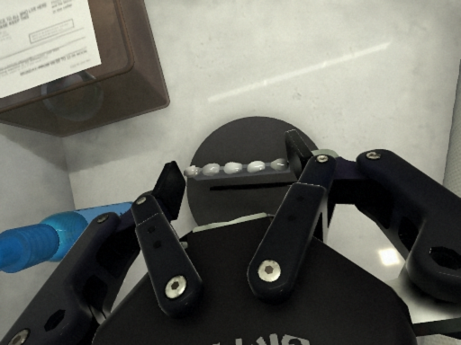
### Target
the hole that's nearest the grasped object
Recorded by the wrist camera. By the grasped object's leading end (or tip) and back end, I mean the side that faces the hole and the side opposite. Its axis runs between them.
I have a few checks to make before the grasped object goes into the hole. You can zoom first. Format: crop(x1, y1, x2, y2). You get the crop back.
crop(120, 30, 360, 270)
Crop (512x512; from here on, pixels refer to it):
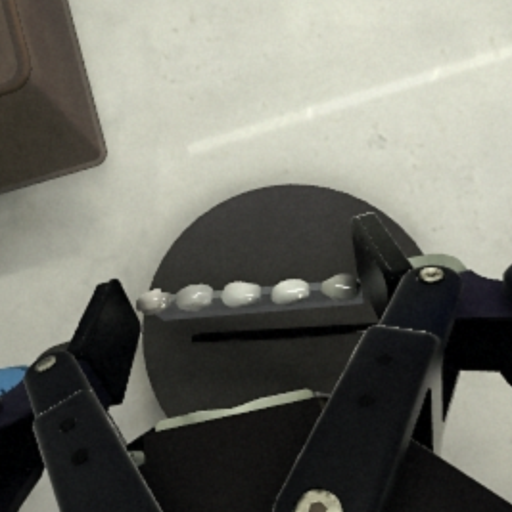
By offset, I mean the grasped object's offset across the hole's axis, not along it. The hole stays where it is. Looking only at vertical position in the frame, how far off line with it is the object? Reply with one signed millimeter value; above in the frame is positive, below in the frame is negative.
+9.0 mm
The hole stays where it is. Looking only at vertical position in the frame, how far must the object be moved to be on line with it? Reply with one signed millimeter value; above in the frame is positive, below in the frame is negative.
-9.0 mm
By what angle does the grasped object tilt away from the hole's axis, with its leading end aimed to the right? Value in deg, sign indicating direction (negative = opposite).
8
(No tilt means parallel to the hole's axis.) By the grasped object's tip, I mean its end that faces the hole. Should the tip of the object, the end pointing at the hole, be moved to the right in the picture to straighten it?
No
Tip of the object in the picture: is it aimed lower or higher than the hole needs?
lower
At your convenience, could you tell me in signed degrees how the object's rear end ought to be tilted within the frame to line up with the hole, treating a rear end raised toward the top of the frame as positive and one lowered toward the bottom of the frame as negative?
-7°
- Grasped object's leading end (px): (258, 309)
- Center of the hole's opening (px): (289, 333)
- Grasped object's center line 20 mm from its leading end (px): (246, 300)
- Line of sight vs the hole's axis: 1°
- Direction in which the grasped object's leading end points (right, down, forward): [0.24, 0.17, 0.96]
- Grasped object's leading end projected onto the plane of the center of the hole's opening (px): (259, 310)
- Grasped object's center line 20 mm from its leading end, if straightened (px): (254, 308)
